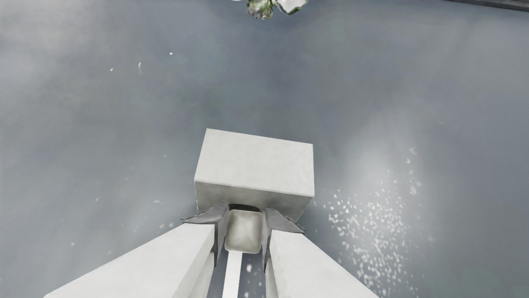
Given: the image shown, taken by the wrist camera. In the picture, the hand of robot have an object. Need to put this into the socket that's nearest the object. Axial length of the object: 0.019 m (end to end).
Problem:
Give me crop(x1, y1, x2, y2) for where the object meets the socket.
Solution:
crop(200, 180, 300, 280)
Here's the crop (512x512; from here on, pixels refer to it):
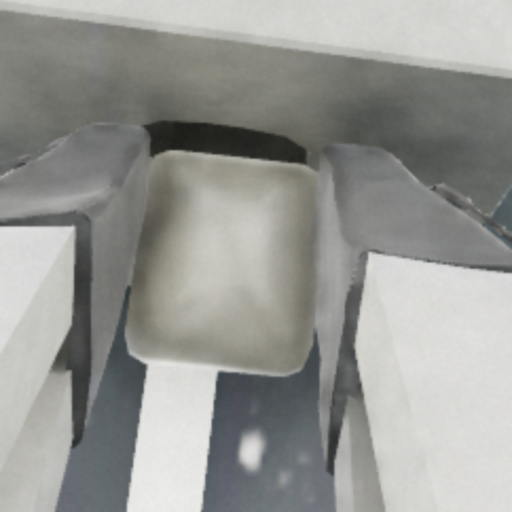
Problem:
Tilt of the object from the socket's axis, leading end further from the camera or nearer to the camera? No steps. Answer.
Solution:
nearer
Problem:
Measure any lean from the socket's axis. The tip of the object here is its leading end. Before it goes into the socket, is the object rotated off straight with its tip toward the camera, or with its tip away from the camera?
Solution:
It's rotated with its tip toward the camera.
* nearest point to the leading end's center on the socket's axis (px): x=217, y=162
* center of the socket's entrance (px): x=219, y=149
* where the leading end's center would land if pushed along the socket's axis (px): x=238, y=150
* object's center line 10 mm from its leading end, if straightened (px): x=224, y=263
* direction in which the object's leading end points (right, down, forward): [0.06, -0.84, 0.54]
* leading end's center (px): x=236, y=163
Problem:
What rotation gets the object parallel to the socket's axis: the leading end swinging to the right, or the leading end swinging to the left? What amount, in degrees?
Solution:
right, 0.8°
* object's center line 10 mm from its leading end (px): x=226, y=265
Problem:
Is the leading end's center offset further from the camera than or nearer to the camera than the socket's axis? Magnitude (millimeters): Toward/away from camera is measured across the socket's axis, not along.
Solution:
nearer, 0.3 mm
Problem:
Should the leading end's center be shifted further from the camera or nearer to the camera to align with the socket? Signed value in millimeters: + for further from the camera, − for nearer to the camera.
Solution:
0.3
